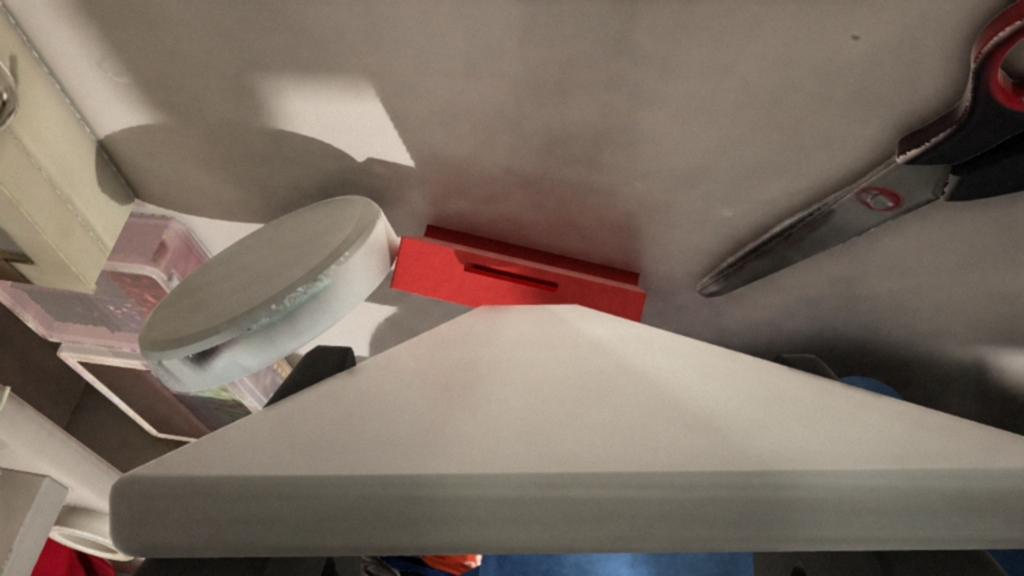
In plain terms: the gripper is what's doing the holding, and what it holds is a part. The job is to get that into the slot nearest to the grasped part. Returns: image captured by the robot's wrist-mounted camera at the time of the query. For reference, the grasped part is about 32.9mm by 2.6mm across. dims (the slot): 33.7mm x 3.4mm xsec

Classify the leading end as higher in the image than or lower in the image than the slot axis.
Lower
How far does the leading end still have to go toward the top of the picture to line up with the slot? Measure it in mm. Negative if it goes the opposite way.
10.1
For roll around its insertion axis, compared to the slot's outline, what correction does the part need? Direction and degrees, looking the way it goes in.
Clockwise 14°
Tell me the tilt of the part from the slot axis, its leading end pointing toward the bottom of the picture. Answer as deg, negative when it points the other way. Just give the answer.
3
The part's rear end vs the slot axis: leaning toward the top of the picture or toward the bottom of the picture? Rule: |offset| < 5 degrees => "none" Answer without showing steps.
none
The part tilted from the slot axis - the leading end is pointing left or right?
Left
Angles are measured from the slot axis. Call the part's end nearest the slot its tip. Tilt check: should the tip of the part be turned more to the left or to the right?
right
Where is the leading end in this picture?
(529, 308)
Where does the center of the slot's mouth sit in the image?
(510, 277)
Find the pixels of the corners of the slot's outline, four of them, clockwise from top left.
(464, 261), (558, 283), (556, 292), (462, 270)
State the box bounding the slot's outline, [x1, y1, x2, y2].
[462, 261, 558, 292]
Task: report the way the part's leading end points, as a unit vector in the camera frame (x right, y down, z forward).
[0.01, 0.00, 1.00]
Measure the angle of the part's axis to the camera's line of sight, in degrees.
1 degree
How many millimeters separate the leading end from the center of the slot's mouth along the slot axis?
Unclear from nearly end-on: probably 0 to 30 mm. A side view would settle it.
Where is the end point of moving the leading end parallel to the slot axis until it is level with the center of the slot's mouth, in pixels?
(531, 306)
